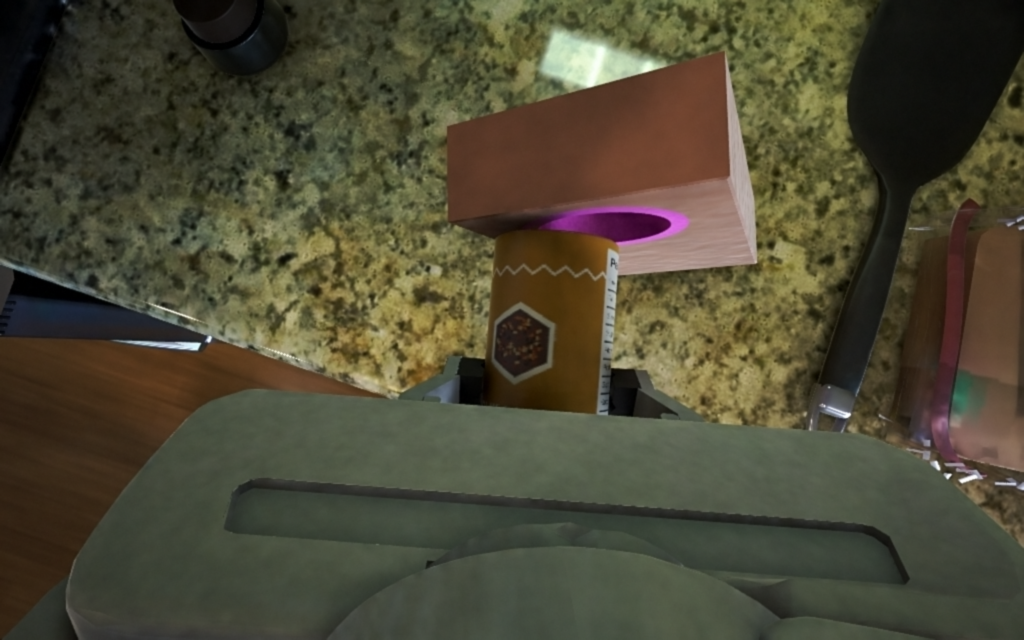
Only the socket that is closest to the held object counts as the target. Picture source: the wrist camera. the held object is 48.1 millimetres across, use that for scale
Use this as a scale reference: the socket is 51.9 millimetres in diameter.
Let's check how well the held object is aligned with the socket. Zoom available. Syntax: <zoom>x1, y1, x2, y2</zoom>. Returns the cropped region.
<zoom>390, 50, 780, 440</zoom>
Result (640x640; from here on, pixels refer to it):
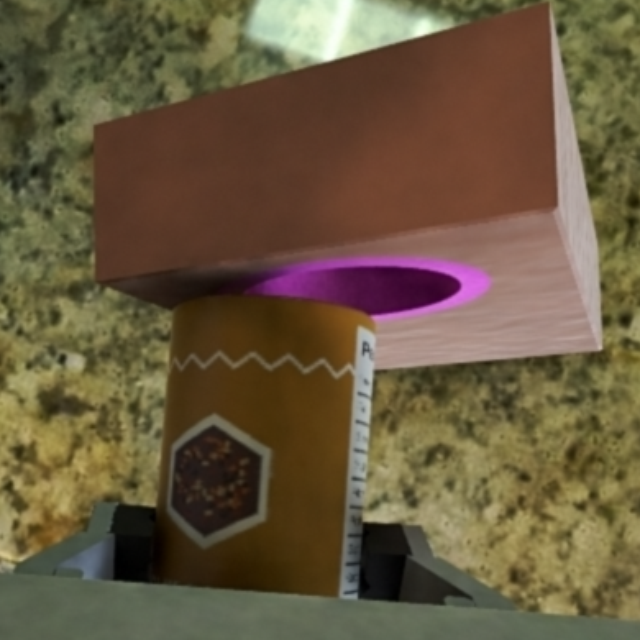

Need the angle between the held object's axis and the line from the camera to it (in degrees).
78

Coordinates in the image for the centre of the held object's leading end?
(273, 319)

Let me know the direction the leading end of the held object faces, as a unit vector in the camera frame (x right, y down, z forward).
[0.08, -0.99, 0.06]

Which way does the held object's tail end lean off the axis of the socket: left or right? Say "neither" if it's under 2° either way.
Left

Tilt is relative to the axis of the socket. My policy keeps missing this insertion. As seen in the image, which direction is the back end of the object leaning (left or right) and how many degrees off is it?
Left, 5 degrees

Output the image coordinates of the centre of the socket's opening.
(348, 295)

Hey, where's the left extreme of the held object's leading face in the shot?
(173, 314)

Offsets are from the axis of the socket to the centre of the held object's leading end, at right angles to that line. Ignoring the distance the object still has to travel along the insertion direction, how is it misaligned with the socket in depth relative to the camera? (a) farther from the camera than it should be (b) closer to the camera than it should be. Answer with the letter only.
b

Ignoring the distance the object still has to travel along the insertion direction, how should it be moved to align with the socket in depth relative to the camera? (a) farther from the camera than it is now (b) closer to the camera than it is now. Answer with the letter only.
a

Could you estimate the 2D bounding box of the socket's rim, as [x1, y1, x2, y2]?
[242, 266, 460, 318]

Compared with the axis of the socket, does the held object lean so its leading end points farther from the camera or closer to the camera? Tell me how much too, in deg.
1° farther

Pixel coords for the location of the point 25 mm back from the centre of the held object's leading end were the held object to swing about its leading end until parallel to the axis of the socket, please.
(275, 423)

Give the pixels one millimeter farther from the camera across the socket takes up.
1.0

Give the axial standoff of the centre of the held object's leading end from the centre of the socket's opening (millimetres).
6

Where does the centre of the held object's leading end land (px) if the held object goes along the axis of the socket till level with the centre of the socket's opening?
(272, 294)

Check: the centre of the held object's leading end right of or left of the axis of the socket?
Left

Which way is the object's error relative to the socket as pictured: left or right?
Left
